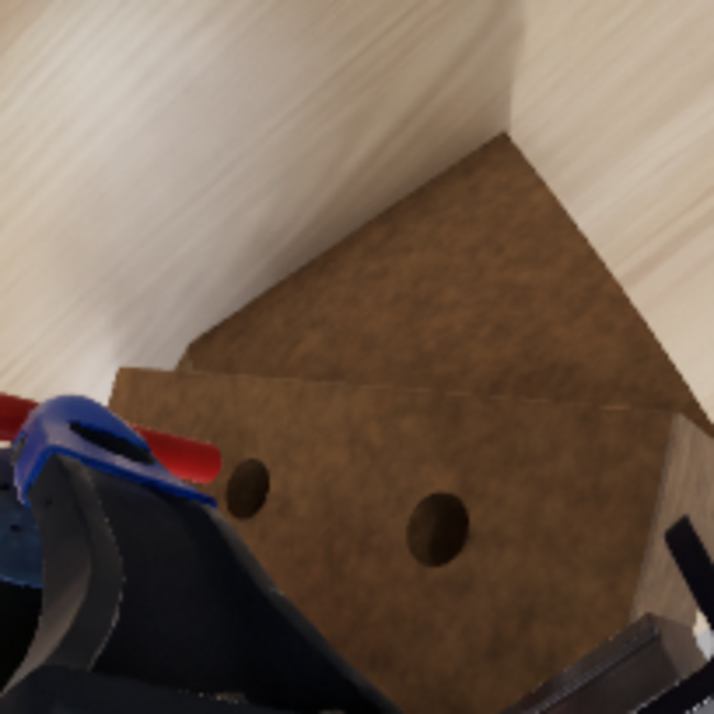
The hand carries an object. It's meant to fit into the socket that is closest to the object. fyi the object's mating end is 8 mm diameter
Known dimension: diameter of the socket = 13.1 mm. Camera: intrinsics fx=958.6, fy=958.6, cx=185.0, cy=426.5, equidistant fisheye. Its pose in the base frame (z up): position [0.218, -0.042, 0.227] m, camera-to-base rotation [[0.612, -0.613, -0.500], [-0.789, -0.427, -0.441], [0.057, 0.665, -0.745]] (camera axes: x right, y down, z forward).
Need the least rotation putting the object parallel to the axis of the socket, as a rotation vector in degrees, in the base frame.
[-3, 1, -2]
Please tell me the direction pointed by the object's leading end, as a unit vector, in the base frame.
[0.04, -0.96, -0.29]
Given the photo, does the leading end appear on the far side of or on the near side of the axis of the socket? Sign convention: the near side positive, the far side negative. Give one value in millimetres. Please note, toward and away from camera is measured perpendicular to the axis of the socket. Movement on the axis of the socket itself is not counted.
2.1
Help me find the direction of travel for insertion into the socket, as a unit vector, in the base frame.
[0.00, -0.97, -0.23]
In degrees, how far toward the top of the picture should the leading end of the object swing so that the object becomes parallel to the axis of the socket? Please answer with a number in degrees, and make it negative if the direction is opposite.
-4
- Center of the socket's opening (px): (247, 489)
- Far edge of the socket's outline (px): (227, 482)
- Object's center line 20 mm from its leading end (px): (135, 447)
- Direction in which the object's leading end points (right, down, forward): [0.76, 0.19, 0.62]
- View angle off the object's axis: 50°
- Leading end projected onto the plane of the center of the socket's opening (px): (257, 478)
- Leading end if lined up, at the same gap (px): (205, 476)
